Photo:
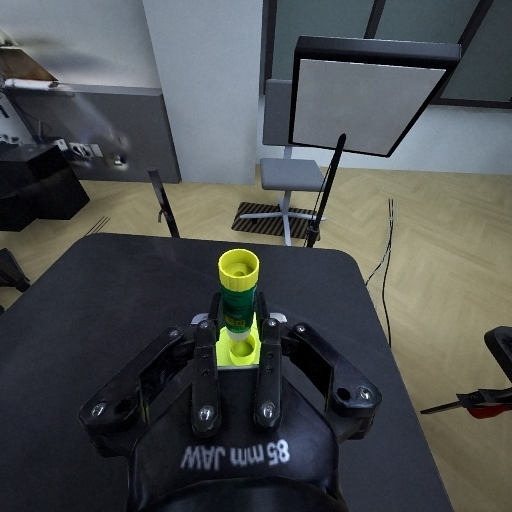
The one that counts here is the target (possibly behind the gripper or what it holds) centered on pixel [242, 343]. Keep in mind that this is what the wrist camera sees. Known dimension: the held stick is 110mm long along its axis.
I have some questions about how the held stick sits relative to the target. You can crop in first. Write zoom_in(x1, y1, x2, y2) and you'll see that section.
zoom_in(180, 260, 290, 370)
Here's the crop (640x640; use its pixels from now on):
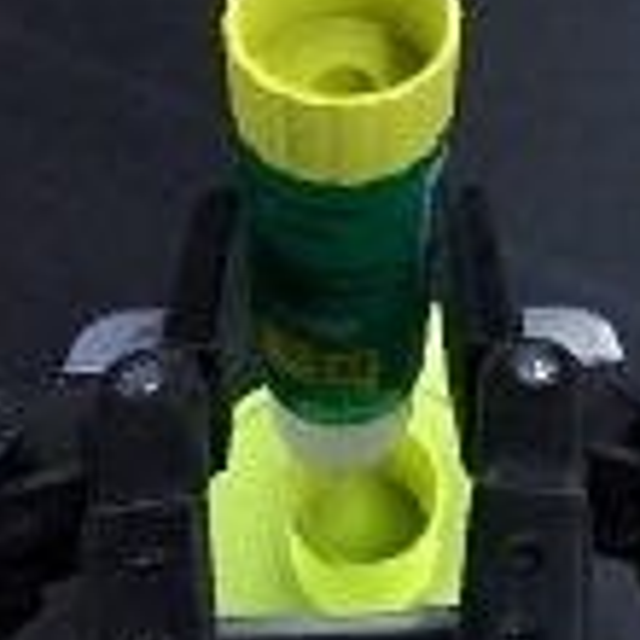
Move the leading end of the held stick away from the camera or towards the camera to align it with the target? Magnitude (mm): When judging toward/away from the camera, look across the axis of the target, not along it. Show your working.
Lower end at [342, 410], target at [365, 488]
Gap along the axis ≈ 9.4 mm
Pushed straight in, it lands at [342, 431]
Its miss has a component of 58.1 px away from the camera
Scale that way ≈ 5.16 px/mm
Offset = 58.1 / 5.16 = 11.3 mm
Final answer: 11.3 mm towards
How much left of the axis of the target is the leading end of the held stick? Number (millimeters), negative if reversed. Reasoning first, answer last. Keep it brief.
Lower end at [342, 410], target at [365, 488]
Gap along the axis ≈ 9.4 mm
Pushed straight in, it lands at [342, 431]
Its miss has a component of 21.7 px left
Scale that way ≈ 5.19 px/mm
Offset = 21.7 / 5.19 = 4.2 mm
Final answer: 4.2
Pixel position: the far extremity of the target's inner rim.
[364, 417]
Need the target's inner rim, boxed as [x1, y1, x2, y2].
[292, 417, 438, 565]
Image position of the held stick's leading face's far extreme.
[341, 350]
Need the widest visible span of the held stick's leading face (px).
131
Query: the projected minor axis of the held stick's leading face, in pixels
123
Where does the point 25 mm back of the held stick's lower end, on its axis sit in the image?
[342, 345]
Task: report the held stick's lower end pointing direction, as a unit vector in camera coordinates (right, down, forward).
[-0.06, 0.71, 0.70]
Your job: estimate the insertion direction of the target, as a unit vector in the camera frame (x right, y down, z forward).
[-0.05, 0.70, 0.72]
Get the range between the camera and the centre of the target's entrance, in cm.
24.8 cm
